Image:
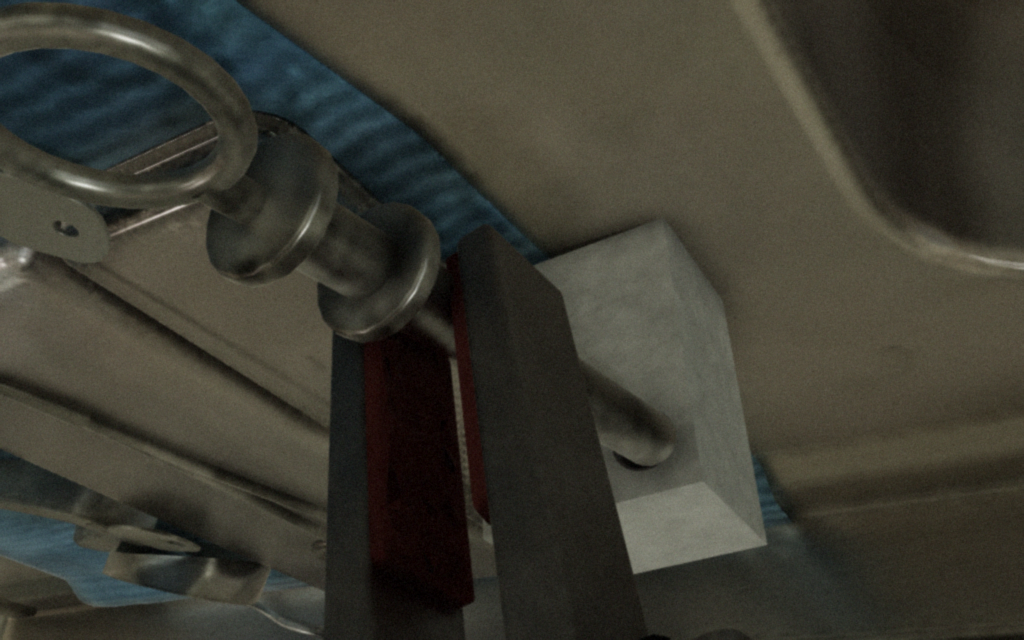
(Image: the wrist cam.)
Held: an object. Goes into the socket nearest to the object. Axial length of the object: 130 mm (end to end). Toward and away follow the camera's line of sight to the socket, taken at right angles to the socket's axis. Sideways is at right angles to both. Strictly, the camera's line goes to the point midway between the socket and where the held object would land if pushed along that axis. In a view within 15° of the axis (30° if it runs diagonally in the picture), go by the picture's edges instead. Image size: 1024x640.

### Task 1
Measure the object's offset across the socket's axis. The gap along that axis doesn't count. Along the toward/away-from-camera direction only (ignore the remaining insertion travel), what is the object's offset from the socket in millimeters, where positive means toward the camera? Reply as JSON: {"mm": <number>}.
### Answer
{"mm": 5.1}
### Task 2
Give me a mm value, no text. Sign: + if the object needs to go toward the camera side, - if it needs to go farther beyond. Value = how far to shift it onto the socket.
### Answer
-5.1
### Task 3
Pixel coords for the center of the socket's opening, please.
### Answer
x=643, y=439
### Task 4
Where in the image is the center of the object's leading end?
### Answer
x=654, y=441
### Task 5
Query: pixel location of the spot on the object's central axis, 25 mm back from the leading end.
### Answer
x=583, y=399
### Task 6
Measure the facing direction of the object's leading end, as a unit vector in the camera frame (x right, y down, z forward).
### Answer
[0.56, 0.36, 0.75]
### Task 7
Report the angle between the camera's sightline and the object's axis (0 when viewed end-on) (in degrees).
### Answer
32
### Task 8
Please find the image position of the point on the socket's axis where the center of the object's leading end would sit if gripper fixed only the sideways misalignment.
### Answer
x=632, y=429
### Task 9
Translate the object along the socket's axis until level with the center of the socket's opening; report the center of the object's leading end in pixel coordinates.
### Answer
x=664, y=451
